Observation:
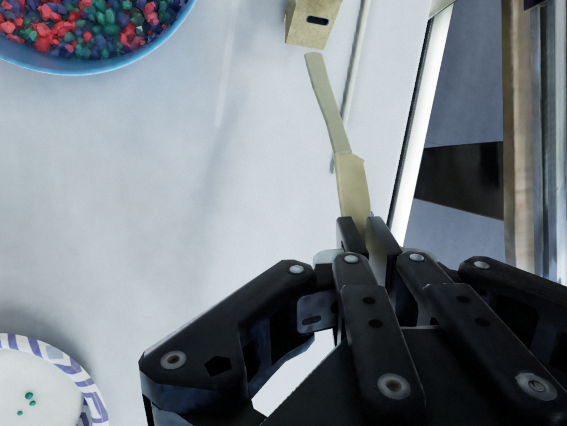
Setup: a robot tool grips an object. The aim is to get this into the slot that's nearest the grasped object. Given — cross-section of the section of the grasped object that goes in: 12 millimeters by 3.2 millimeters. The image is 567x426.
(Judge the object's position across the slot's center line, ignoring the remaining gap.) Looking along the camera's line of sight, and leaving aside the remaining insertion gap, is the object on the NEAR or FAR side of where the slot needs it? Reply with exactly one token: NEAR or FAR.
FAR
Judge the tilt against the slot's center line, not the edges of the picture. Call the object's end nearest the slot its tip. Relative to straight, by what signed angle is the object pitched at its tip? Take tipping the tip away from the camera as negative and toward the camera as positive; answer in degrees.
-7°
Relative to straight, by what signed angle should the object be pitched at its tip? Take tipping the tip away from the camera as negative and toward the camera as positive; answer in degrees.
+7°
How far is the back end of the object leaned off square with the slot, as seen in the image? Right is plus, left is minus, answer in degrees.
7°
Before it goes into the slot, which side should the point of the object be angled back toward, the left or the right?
It should be angled back toward the right.
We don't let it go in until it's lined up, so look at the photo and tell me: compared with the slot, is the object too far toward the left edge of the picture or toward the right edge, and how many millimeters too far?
Toward the left edge, 4 mm
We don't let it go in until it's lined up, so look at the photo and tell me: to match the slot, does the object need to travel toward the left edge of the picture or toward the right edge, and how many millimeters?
Toward the right edge, 4 mm
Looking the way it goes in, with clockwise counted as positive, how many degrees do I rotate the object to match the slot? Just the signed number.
+8
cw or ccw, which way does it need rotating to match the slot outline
cw
